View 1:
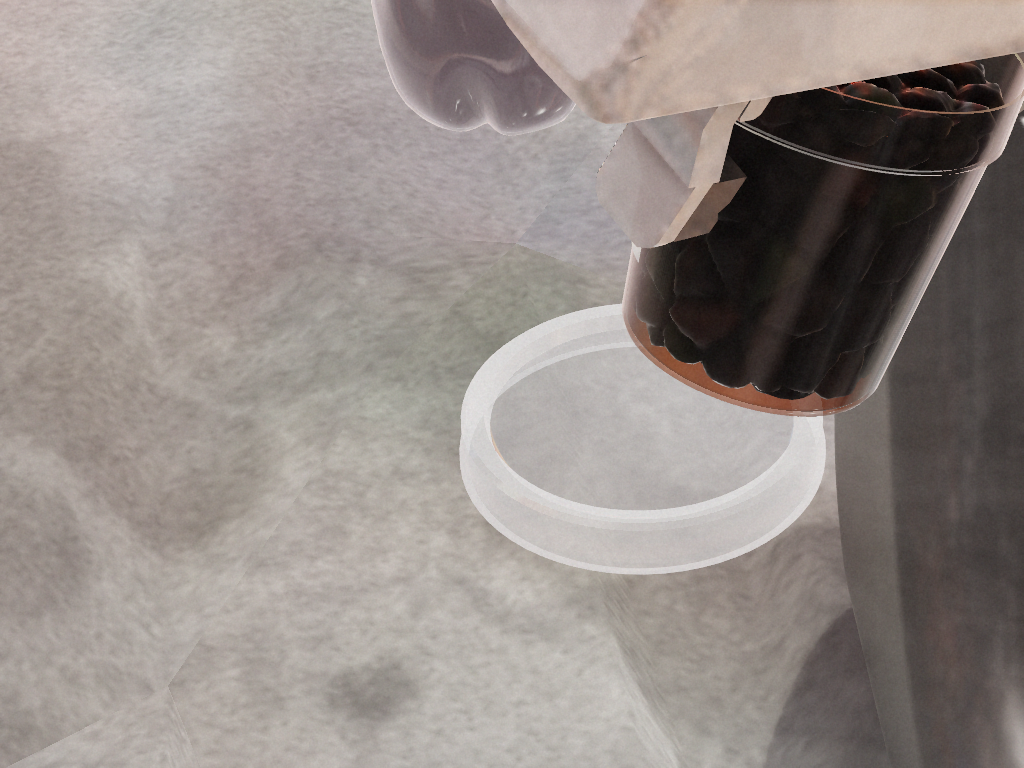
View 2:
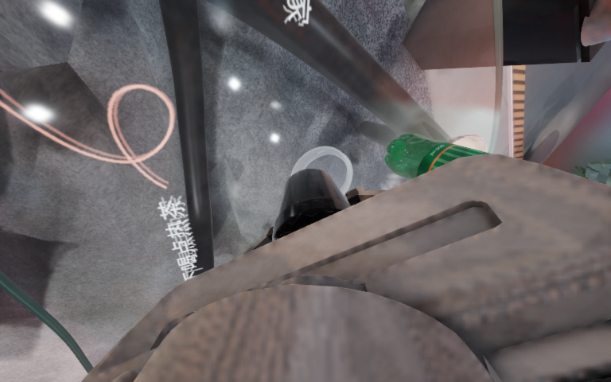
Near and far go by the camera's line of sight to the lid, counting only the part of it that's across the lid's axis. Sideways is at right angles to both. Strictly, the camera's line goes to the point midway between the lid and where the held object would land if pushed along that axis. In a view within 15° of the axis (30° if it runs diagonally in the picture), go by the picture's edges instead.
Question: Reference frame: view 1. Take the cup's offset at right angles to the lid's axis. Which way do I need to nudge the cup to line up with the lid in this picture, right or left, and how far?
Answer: Left, 20 mm

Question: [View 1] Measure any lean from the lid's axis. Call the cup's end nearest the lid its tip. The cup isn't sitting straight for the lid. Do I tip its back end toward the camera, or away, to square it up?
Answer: Toward

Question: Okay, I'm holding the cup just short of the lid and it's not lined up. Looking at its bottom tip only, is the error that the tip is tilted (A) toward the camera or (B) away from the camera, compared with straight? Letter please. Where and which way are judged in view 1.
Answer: A

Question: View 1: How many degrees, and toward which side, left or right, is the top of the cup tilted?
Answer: 16 degrees, right

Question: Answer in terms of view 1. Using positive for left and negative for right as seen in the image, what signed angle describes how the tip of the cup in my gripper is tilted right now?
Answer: 16°

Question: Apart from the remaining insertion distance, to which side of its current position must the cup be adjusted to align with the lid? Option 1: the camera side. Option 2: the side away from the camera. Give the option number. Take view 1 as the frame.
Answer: 1
